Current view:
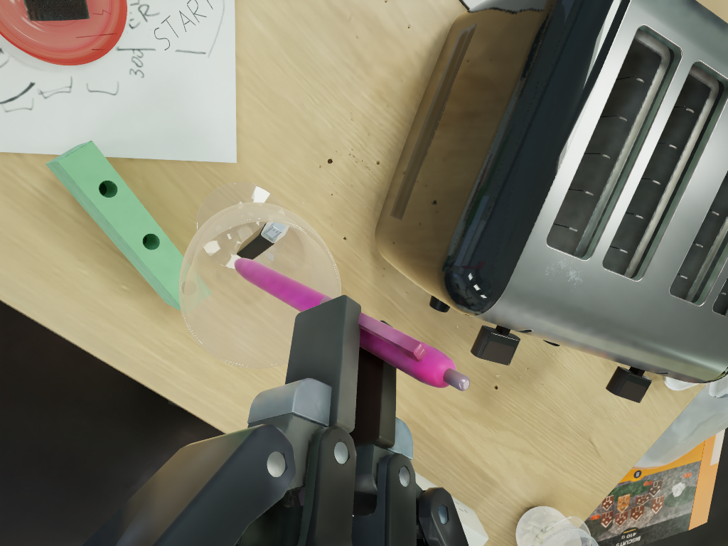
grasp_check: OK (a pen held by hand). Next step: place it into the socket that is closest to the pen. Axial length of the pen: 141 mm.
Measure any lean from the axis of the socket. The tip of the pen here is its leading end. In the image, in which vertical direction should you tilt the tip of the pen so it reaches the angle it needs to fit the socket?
Down
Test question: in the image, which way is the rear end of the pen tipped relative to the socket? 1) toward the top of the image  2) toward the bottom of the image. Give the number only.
2
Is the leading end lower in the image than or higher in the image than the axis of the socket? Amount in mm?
1.2 mm higher
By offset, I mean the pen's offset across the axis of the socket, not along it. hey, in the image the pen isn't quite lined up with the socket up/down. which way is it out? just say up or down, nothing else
up
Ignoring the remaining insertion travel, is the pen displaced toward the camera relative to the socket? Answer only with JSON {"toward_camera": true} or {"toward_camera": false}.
{"toward_camera": true}
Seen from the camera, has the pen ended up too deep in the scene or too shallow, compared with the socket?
Too shallow
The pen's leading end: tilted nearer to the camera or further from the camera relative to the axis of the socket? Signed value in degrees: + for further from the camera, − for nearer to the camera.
2
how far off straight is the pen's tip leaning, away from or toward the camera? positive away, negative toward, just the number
+2°
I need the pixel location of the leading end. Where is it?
(236, 262)
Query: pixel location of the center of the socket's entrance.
(151, 241)
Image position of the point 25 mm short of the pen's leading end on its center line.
(259, 274)
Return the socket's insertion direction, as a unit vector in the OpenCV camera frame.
[-0.65, -0.14, 0.75]
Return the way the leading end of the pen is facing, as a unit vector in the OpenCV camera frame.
[-0.59, -0.22, 0.77]
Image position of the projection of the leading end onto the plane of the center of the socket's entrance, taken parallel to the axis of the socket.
(143, 237)
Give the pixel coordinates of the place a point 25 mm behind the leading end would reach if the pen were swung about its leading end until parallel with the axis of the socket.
(263, 269)
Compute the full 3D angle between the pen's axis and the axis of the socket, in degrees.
6
